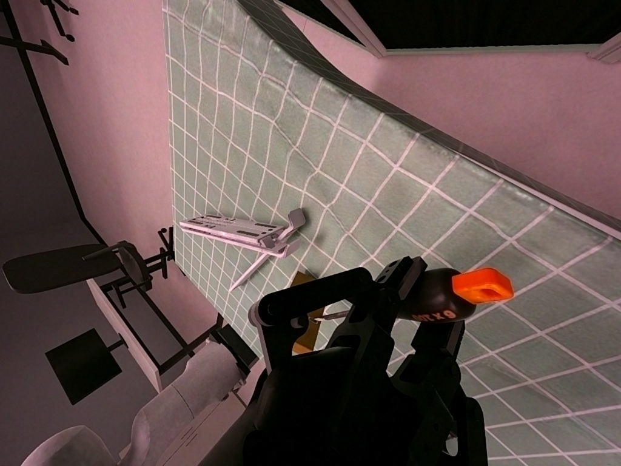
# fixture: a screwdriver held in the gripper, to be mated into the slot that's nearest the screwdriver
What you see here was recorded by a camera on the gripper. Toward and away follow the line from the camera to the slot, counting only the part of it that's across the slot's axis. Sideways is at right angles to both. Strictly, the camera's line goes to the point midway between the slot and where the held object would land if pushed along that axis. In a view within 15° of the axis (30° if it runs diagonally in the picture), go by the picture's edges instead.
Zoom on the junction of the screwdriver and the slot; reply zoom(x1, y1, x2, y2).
zoom(270, 290, 370, 390)
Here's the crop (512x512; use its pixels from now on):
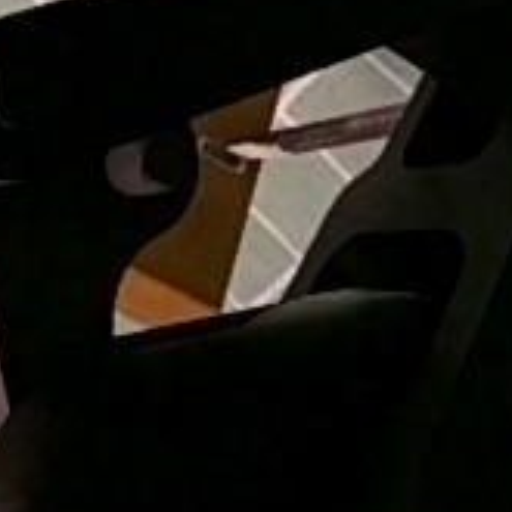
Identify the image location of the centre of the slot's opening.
(221, 155)
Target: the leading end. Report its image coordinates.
(237, 151)
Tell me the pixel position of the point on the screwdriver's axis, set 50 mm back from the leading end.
(346, 129)
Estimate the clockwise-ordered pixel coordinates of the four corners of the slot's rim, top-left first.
(204, 138), (243, 157), (239, 171), (200, 152)
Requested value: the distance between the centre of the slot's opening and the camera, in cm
28.5 cm
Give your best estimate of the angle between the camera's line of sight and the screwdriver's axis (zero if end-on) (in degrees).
27°
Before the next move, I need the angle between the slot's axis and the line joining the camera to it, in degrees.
36°
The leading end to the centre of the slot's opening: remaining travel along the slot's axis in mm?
7.6 mm
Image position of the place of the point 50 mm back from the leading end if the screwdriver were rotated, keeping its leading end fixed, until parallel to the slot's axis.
(321, 34)
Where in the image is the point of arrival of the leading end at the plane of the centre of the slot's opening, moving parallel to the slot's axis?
(226, 167)
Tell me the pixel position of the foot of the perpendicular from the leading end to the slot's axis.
(232, 139)
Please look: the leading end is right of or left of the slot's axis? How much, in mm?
Right, 2.7 mm
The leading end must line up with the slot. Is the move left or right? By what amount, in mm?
Left, 2.7 mm
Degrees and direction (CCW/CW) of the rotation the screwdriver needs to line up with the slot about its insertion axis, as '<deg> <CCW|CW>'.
10 CW
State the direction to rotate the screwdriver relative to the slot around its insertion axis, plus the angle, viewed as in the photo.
clockwise, 10°
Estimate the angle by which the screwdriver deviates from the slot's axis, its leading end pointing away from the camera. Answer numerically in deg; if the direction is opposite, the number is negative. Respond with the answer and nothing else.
+15
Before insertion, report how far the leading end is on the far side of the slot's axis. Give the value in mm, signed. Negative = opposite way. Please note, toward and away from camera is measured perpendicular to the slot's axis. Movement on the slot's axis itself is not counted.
-1.8
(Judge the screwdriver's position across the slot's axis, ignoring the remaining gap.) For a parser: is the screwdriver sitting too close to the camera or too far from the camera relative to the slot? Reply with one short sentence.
It is too close to the camera.
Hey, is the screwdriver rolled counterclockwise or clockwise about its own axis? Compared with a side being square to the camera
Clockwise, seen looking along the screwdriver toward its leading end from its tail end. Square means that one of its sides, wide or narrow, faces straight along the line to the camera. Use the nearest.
Clockwise
